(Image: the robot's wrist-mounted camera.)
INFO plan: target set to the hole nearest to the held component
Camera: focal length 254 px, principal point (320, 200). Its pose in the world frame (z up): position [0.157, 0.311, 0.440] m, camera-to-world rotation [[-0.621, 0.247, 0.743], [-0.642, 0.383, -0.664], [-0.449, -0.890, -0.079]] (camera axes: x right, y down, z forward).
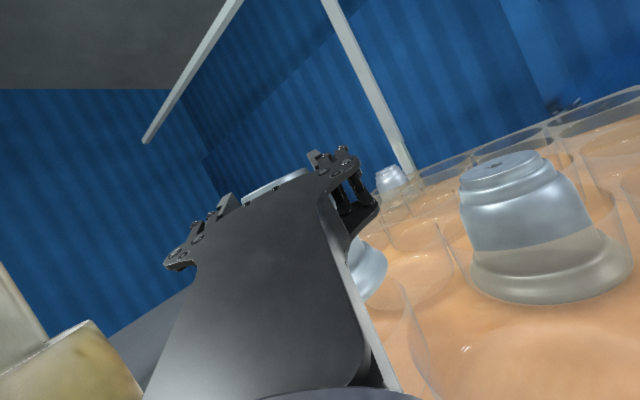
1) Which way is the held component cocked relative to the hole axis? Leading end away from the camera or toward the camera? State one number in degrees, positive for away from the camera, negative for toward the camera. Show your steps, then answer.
If it were straight, the held component would be seen about 68° from end-on
It's seen about 67° from end-on
Its back end leans 68 - 67 = 1° toward the camera, so its leading end points away from the camera
Final answer: +1
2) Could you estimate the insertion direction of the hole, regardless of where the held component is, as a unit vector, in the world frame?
[0.00, 0.00, -1.00]
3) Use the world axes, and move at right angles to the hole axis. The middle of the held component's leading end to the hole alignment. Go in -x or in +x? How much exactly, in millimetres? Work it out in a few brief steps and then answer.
Move right ≈ -4.9 mm, along [-0.55, -0.83, 0.00]
Move away from the camera ≈ -7.4 mm, along [0.83, -0.55, 0.00]
x: -4.9 × -0.55 + -7.4 × 0.83 = -3.4 mm
Final answer: -x, 3.4 mm
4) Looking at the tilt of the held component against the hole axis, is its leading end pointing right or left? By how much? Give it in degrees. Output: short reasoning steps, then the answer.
Leading end at (327, 287)
50 mm back along its center line: (295, 224)
If it were straight, that would be at (295, 224)
The difference has a component of 0.2 px right
At about 1.46 px/mm, that's 0.2 / 1.46 = 0.1 mm
Its back end leans asin(0.1 / 50) = 0° that way
Final answer: 0°
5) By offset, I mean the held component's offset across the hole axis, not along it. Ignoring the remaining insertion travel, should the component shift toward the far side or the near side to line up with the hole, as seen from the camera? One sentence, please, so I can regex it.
It should shift toward the near side.
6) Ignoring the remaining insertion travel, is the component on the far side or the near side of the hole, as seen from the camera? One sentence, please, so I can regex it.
It is on the far side.
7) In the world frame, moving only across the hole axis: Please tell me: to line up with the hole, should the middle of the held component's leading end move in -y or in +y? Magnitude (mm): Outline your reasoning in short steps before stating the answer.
Move right ≈ -4.9 mm, along [-0.55, -0.83, 0.00]
Move away from the camera ≈ -7.4 mm, along [0.83, -0.55, 0.00]
y: -4.9 × -0.83 + -7.4 × -0.55 = 8.1 mm
Final answer: +y, 8.1 mm
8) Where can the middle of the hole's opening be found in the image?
(334, 315)
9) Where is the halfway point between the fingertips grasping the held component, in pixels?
(274, 183)
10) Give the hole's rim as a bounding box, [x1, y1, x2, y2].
[266, 273, 405, 382]
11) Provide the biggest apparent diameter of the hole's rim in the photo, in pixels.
157 px
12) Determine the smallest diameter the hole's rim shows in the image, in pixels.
81 px
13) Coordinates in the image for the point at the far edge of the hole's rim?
(321, 289)
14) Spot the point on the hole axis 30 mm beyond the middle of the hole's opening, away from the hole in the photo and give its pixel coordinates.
(314, 277)
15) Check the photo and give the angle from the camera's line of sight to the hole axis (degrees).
62°
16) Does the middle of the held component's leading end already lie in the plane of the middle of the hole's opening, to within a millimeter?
No
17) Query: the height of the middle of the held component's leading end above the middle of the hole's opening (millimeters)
16.7 mm
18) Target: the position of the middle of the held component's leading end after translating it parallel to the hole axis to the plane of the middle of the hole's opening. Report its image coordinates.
(337, 307)
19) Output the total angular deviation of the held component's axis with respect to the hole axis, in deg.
0°
